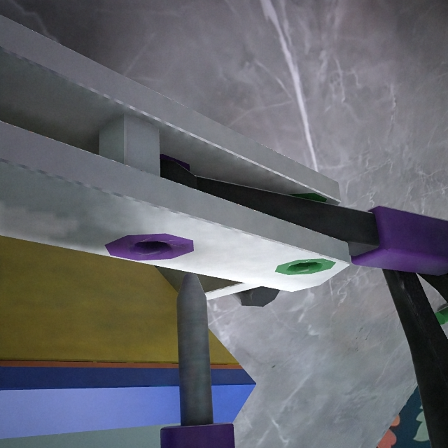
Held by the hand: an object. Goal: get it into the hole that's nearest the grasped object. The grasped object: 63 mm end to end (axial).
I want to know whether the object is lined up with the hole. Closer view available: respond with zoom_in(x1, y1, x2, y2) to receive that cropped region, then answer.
zoom_in(50, 178, 320, 448)
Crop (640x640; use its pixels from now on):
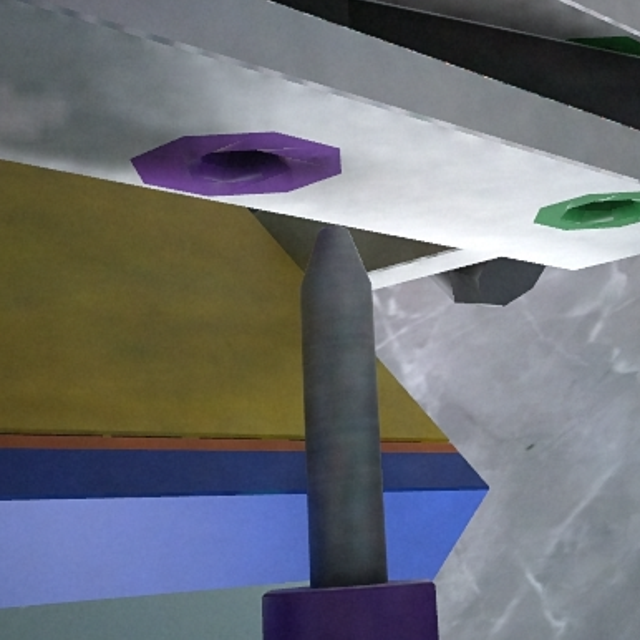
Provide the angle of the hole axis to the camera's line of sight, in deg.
73°
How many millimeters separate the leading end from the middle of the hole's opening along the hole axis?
5.2 mm
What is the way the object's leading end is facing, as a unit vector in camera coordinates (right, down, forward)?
[-0.06, -0.94, 0.33]
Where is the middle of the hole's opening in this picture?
(239, 166)
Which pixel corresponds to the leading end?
(333, 228)
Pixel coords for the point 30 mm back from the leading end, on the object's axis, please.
(350, 610)
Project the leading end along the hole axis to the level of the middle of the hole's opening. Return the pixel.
(330, 169)
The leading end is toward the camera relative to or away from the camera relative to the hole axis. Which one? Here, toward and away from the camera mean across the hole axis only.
away
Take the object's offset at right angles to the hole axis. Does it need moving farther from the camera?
No.
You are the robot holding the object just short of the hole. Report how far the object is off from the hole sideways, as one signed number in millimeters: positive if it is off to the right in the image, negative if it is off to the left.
+7.7 mm
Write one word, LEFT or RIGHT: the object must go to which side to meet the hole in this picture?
LEFT
